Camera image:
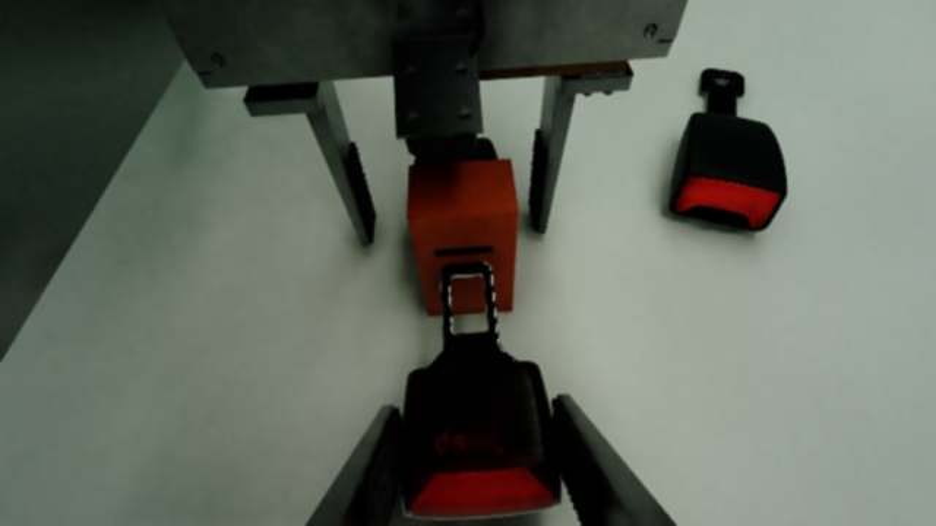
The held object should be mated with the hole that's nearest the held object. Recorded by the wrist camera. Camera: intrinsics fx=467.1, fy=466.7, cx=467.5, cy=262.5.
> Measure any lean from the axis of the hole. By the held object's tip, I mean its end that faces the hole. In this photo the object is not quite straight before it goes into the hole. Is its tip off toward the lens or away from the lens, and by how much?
Toward the lens, 13°
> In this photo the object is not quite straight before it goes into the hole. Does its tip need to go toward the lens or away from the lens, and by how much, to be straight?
Away from the lens, 13°
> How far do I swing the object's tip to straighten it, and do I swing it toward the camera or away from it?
13°, away from the camera
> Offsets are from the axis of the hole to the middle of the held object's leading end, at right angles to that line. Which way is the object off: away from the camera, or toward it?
toward
